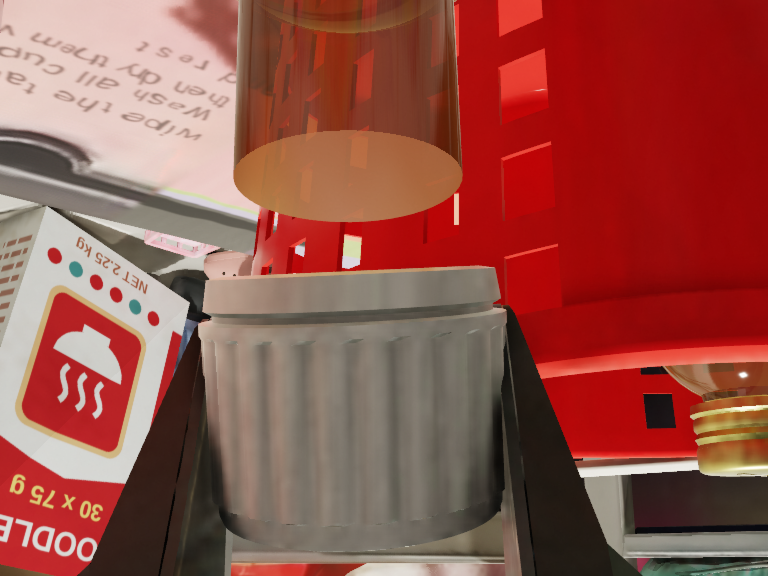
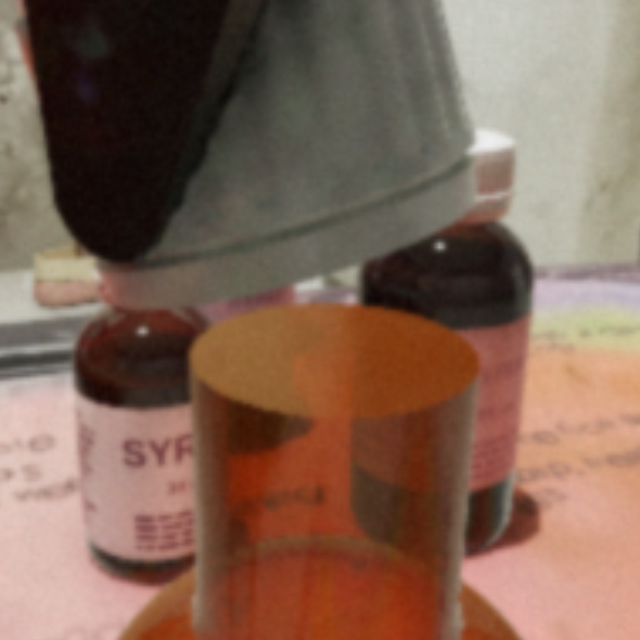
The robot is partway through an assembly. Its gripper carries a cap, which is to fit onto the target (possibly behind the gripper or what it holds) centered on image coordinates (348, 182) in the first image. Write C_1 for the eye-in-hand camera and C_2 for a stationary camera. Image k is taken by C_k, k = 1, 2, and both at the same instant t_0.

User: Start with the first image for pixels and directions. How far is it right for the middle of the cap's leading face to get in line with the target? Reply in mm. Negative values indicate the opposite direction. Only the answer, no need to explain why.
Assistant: 0

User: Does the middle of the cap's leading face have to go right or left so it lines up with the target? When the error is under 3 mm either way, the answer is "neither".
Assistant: neither
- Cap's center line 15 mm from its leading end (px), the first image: (357, 410)
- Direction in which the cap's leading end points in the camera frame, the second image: [0.28, 0.93, 0.24]
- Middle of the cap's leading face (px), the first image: (351, 271)

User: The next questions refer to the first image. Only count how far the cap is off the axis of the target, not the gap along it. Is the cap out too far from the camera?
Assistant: Yes
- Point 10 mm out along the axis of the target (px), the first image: (349, 272)

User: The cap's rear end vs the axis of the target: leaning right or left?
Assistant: Right

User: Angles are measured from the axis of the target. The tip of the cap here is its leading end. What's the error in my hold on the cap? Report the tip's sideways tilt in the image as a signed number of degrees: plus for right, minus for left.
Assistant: -2°
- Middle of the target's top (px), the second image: (333, 353)
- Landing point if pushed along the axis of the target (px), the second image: (290, 344)
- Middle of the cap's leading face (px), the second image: (291, 248)
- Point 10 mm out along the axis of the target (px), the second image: (336, 238)
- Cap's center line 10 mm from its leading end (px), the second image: (258, 129)

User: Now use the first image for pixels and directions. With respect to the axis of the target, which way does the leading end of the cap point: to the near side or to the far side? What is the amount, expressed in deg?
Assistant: 17° to the near side

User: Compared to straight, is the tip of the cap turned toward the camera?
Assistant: Yes
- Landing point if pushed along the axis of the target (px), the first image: (350, 196)

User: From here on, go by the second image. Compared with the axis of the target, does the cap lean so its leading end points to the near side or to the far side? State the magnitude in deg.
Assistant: 7° to the near side

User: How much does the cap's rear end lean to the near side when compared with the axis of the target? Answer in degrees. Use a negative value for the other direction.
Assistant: -7

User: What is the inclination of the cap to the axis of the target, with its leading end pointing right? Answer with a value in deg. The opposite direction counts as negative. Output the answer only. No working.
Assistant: 16

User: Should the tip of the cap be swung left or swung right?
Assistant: It should be swung left.
